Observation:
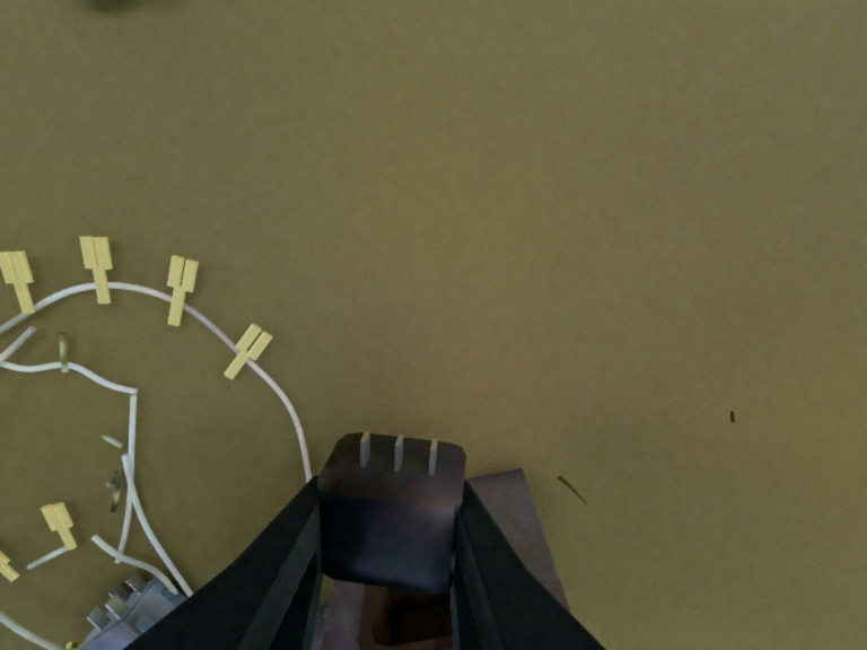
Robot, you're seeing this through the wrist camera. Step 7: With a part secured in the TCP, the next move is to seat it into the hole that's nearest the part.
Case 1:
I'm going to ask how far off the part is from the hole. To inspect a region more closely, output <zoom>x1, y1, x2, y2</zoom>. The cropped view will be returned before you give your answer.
<zoom>160, 300, 510, 650</zoom>
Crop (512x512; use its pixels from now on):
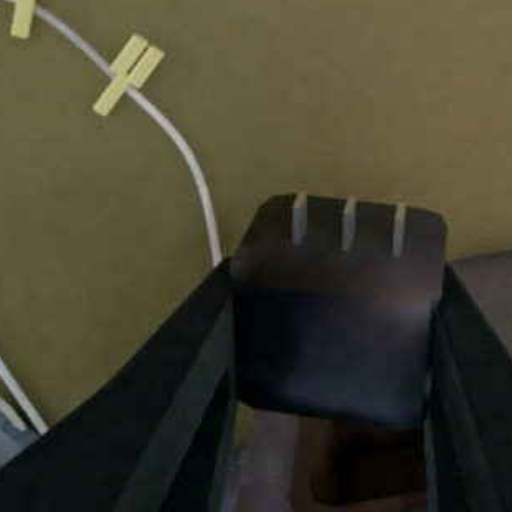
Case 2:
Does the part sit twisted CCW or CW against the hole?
It sits twisted 8° CW.
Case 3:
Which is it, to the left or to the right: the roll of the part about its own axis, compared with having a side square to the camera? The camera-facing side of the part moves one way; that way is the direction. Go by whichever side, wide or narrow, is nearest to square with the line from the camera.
Left
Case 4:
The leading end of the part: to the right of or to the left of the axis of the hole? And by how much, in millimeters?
5.7 mm left
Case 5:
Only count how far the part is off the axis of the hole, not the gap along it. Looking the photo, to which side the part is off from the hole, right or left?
Left
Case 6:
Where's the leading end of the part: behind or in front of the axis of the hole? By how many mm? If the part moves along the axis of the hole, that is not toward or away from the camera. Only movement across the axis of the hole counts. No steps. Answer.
10.0 mm in front
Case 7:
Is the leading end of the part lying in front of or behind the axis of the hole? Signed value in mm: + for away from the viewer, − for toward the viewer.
-10.0
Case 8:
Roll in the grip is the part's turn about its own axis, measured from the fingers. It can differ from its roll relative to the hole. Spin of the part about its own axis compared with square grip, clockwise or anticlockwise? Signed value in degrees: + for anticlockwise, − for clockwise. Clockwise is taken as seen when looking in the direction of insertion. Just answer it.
-9
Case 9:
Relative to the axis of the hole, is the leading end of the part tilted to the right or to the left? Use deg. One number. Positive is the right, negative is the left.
-13
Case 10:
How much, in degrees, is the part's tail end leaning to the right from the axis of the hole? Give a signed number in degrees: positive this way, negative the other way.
+13
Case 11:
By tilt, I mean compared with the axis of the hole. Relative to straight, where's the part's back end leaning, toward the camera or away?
It's leaning toward the camera.
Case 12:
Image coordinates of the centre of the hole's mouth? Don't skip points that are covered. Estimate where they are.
[398, 433]
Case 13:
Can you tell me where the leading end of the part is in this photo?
[341, 359]
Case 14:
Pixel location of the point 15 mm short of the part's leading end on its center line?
[343, 278]
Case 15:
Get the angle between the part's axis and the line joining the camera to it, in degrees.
44
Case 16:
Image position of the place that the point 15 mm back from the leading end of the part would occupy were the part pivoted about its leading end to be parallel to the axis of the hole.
[317, 276]
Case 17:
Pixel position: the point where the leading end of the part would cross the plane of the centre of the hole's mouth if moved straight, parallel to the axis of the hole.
[379, 494]
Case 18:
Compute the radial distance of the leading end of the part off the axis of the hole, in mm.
11.6
